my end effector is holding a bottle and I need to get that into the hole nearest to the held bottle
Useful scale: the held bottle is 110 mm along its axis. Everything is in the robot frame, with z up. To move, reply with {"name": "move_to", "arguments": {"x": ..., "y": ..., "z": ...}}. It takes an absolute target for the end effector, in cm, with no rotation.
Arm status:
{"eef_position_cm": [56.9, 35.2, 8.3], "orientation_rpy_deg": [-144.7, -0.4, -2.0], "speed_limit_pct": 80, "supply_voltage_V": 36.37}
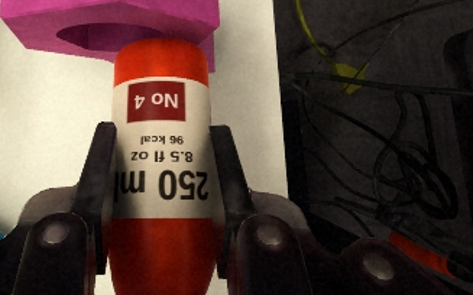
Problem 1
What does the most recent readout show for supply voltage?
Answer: 36.37 V
